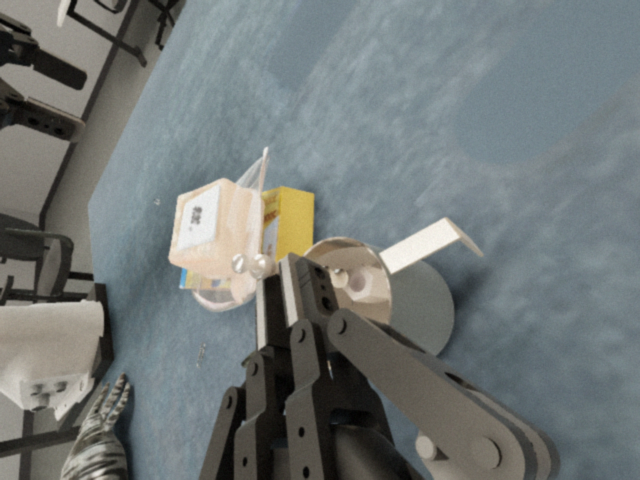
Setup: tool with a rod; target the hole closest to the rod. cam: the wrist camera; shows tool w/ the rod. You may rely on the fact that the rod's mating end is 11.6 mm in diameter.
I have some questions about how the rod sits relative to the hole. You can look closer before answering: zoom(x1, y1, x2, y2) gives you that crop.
zoom(310, 230, 410, 330)
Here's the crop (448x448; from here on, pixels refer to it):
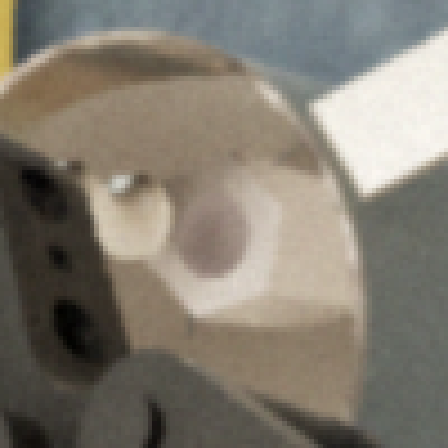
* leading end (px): (139, 217)
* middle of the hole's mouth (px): (212, 235)
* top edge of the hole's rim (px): (219, 192)
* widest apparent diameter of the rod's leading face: 84 px
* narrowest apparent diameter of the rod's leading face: 69 px
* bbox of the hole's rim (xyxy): [176, 191, 249, 278]
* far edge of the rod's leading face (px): (105, 211)
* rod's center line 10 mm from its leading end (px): (97, 211)
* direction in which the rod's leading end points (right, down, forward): [0.61, 0.18, 0.77]
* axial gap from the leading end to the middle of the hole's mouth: 12.9 mm
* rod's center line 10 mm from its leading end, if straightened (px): (96, 209)
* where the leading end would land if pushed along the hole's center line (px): (189, 227)

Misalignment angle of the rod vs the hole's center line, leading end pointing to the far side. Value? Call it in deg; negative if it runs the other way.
+2

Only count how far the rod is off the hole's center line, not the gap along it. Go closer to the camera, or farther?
Closer.

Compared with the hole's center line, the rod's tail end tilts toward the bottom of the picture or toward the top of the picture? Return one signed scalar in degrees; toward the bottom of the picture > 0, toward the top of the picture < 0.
+1
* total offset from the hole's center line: 4.1 mm
